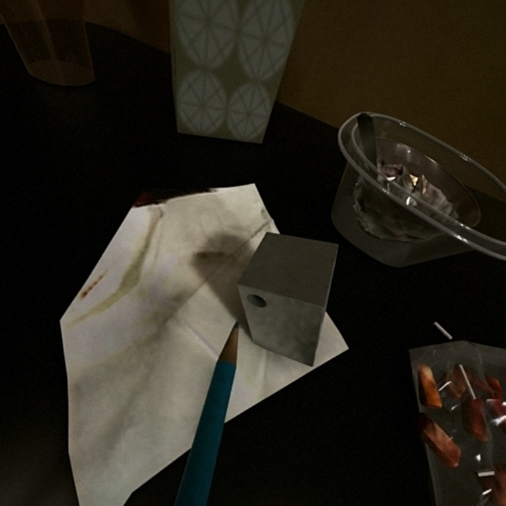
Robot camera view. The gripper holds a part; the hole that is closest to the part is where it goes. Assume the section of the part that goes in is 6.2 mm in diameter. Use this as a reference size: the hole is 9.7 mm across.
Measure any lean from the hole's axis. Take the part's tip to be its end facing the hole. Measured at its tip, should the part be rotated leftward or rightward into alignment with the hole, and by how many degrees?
Rightward, 11°
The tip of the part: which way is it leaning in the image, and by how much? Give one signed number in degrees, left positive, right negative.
11°
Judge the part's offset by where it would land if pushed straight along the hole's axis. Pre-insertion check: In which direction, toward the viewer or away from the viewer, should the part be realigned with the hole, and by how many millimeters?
Away from the viewer, 3 mm
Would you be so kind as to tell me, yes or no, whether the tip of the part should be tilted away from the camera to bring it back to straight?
No
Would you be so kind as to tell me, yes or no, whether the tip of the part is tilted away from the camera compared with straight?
Yes
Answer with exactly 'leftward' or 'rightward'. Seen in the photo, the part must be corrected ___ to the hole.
rightward
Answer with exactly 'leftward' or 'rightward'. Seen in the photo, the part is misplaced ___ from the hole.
leftward
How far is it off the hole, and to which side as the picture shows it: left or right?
4 mm to the left
